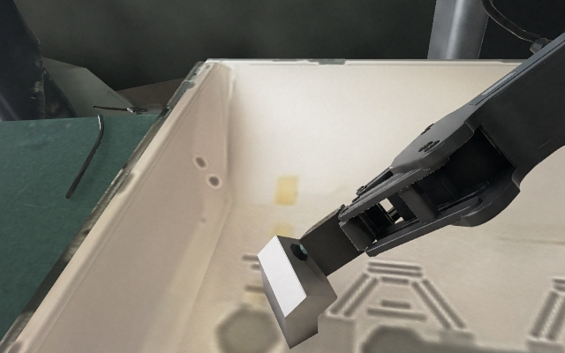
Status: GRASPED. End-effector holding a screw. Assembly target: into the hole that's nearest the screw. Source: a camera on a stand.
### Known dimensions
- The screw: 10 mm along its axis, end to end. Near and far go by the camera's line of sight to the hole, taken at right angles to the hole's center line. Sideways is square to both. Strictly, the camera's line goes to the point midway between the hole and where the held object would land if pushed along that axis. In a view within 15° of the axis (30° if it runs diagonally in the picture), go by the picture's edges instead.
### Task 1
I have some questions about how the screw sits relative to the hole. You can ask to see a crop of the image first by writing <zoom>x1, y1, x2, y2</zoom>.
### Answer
<zoom>250, 210, 350, 310</zoom>
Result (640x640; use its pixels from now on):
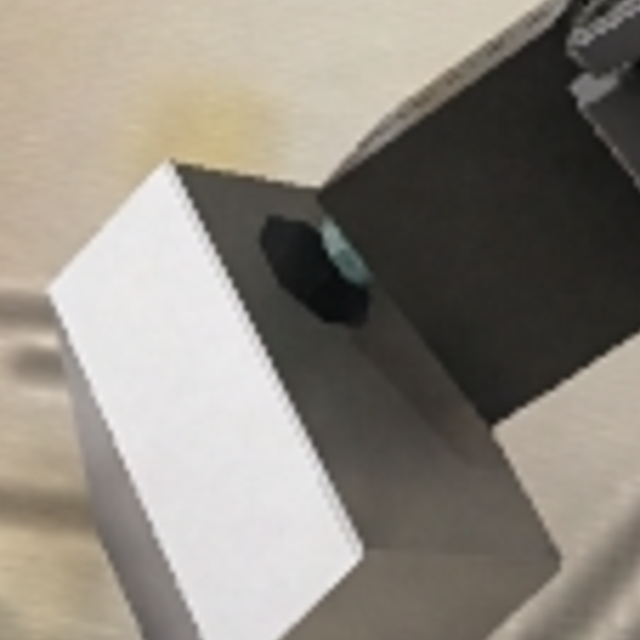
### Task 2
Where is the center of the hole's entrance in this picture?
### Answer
x=315, y=271
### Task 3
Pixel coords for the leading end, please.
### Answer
x=337, y=255
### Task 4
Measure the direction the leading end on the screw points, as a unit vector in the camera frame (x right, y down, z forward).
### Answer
[-0.80, 0.52, 0.30]
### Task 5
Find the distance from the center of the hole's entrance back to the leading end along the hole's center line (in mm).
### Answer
2.2 mm
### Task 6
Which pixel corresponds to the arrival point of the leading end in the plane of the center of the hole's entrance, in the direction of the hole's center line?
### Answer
x=317, y=276
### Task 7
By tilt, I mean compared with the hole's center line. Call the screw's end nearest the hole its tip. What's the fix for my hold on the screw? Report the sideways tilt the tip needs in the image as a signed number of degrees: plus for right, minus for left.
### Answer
15°
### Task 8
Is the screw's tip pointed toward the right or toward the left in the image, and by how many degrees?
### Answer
Toward the left, 15°
